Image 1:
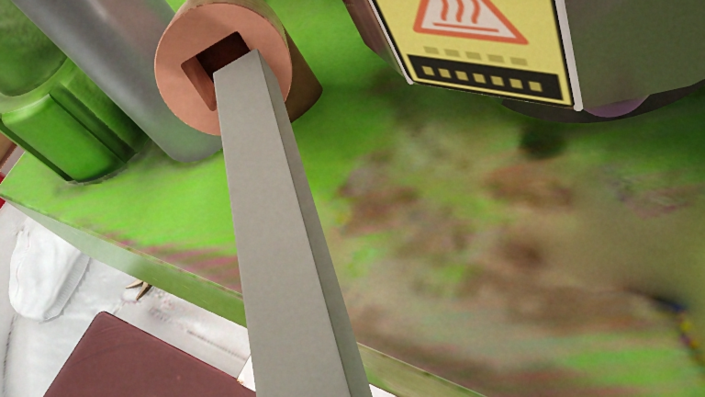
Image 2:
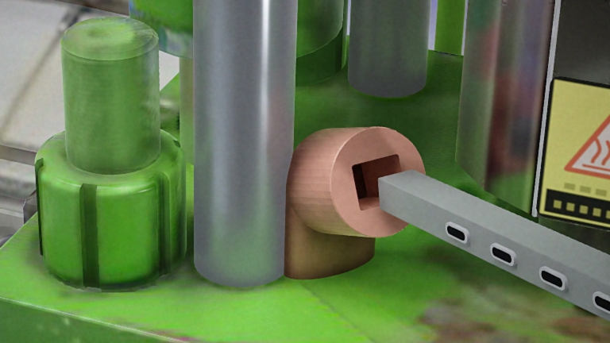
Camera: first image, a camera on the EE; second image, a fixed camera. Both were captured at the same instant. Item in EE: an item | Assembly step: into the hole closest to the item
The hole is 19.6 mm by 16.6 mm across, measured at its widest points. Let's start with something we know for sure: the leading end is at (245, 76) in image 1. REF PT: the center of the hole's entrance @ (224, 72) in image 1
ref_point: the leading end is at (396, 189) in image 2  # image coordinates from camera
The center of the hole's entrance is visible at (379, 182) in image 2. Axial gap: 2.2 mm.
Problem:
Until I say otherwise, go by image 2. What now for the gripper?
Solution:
Tilt the item's rear end 13° toward the top of the picture and 2° toward the viewer, pivoting on its leading end. Move the item 2.2 mm toward the top of the picture and 5.7 mm toward the viewer. Then guide it straight in.
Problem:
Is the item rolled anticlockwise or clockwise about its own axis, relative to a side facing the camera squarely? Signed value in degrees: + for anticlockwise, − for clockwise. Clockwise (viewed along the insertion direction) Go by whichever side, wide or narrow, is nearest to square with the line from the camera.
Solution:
34
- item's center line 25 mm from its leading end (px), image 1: (254, 118)
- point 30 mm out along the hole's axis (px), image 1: (219, 100)
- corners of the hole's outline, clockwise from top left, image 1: (179, 64), (237, 30), (268, 79), (211, 112)
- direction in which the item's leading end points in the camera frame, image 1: [-0.22, -0.58, 0.79]
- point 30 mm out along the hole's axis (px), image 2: (423, 183)
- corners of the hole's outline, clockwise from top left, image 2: (351, 165), (398, 153), (406, 198), (360, 211)
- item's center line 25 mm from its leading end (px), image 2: (433, 206)
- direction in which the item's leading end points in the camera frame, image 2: [-0.47, -0.23, 0.85]
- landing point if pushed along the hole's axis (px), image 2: (392, 188)
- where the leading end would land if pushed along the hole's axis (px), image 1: (245, 74)
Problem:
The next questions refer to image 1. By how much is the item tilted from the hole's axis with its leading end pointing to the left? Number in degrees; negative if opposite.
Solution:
5
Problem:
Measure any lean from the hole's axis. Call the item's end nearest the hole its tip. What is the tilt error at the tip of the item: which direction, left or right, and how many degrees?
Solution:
Left, 5°
